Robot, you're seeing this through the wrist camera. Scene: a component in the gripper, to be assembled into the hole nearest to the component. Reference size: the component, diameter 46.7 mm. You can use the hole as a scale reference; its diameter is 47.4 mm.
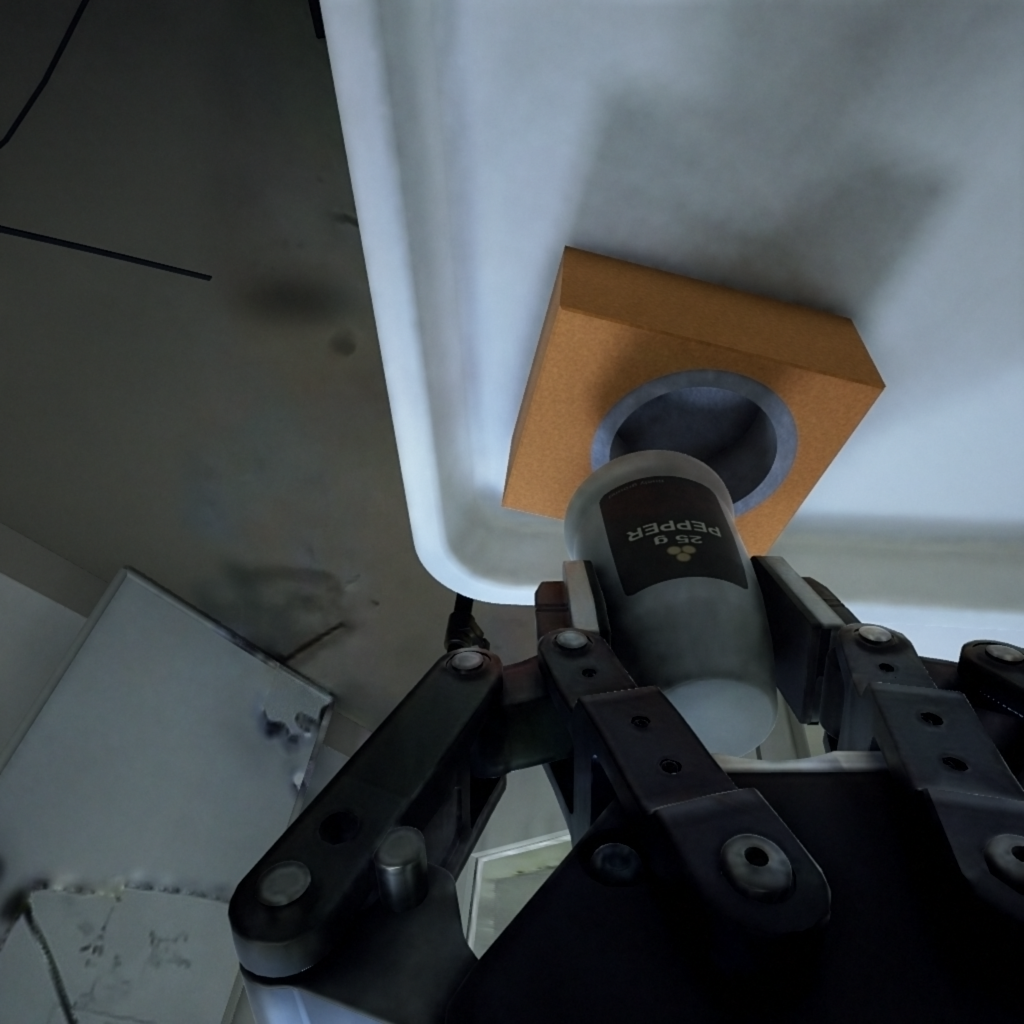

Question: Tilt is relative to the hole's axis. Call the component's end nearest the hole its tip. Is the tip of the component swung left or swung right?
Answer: It's swung left.
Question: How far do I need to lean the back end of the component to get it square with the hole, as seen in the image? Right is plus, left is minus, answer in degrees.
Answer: -8°
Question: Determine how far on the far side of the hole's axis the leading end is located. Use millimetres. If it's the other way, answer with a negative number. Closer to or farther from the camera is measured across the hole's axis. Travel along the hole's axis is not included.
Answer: 5
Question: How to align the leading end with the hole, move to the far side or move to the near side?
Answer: near side
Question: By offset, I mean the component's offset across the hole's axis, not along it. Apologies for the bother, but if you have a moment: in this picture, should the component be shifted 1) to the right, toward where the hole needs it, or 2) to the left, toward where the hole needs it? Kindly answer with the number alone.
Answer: 1
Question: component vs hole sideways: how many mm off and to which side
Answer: 14 mm, left
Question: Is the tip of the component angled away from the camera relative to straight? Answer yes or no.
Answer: yes
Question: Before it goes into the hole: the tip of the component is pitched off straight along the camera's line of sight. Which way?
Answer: Away from the lens
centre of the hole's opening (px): x=691, y=456
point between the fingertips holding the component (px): x=667, y=592
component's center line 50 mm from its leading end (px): x=684, y=651
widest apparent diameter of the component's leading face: 169 px
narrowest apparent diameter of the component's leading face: 136 px
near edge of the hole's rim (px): x=686, y=388
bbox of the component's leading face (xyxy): [563, 448, 730, 587]
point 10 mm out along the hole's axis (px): x=694, y=479
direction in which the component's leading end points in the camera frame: [0.00, -0.55, 0.84]
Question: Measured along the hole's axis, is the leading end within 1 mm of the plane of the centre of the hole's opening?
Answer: no
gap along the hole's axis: 20 mm
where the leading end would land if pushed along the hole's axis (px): x=643, y=475
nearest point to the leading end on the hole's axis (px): x=698, y=502
